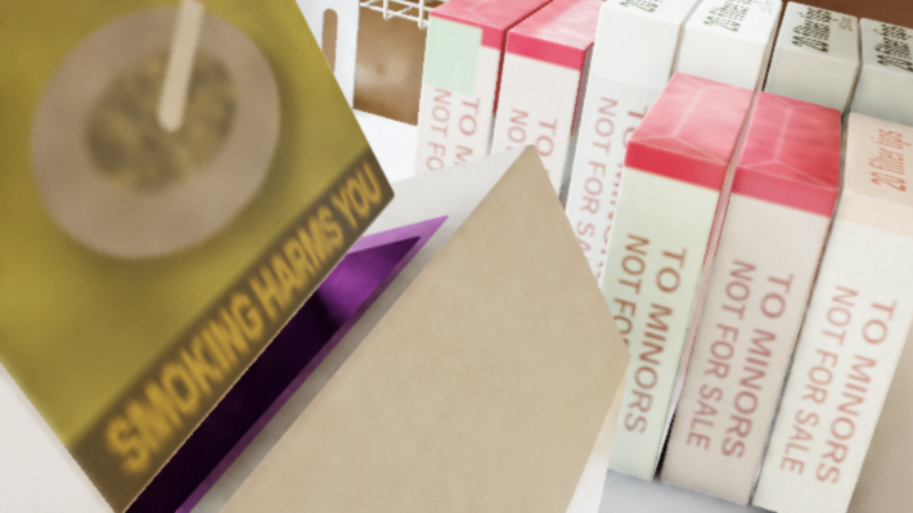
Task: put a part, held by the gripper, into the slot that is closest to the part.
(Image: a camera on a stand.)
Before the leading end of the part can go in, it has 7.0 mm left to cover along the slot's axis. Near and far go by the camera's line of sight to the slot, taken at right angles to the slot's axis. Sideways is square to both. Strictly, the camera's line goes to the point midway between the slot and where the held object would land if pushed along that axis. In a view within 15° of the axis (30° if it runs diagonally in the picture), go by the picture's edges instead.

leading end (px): (214, 337)
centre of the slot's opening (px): (240, 370)
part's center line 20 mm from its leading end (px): (119, 190)
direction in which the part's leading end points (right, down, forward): [0.33, 0.86, 0.38]
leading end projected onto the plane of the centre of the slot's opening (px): (244, 385)
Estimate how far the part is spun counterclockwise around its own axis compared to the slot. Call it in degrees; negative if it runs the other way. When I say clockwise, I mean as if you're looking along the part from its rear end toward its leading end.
1
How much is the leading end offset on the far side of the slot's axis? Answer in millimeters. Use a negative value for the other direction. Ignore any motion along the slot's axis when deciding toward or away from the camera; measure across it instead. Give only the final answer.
-4.9
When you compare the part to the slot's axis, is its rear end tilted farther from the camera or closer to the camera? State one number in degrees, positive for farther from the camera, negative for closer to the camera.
-4
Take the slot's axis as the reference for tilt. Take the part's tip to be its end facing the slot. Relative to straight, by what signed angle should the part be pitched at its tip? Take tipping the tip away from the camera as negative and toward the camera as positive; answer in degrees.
+4°
